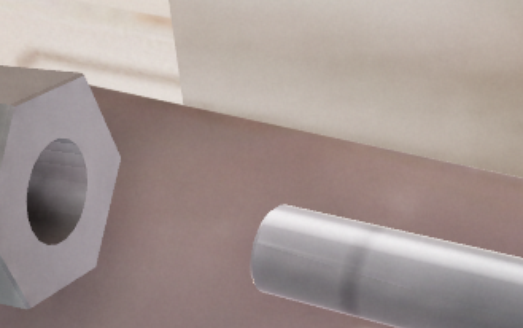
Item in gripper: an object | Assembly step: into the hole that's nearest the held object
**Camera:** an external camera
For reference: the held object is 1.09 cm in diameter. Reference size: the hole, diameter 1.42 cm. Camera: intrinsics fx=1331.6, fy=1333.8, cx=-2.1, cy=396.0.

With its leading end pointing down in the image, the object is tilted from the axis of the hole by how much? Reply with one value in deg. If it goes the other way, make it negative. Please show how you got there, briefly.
Leading end at (268, 247)
20 mm back along its center line: (425, 285)
If it were straight, that would be at (426, 273)
The difference has a component of 12.4 px down in the image
At about 8.77 px/mm, that's 12.4 / 8.77 = 1.4 mm
Its rear end leans asin(1.4 / 20) = 4° that way, so its leading end points up in the image
So: -4
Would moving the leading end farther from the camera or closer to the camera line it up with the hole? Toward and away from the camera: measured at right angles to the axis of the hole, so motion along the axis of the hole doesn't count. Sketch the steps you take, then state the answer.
Leading end at (268, 247), hole at (57, 192)
Gap along the axis ≈ 29.8 mm
Pushed straight in, it lands at (68, 214)
Its miss has a component of 14.1 px farther from the camera
Scale that way ≈ 4.08 px/mm
Offset = 14.1 / 4.08 = 3.5 mm
So: Closer
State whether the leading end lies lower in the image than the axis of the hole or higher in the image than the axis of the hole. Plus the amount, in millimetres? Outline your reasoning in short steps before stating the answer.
Leading end at (268, 247), hole at (57, 192)
Gap along the axis ≈ 29.8 mm
Pushed straight in, it lands at (68, 214)
Its miss has a component of 20.1 px down in the image
Scale that way ≈ 7.5 px/mm
Offset = 20.1 / 7.5 = 2.7 mm
So: Lower, 2.7 mm
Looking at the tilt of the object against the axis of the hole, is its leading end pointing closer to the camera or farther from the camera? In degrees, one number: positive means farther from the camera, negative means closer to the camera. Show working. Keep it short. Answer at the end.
Leading end at (268, 247)
20 mm back along its center line: (425, 285)
If it were straight, that would be at (426, 273)
The difference has a component of 2.0 px farther from the camera
At about 2.82 px/mm, that's 2.0 / 2.82 = 0.7 mm
Its rear end leans asin(0.7 / 20) = 2° that way, so its leading end points closer to the camera
So: -2
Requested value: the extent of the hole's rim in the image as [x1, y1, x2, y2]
[26, 138, 87, 245]
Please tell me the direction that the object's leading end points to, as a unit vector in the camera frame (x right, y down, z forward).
[-0.80, -0.28, 0.52]
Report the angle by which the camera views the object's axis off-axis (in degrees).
68 degrees
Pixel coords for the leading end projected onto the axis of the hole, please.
(260, 223)
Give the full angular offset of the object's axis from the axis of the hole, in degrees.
5 degrees
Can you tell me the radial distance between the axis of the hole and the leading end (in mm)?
4.4 mm
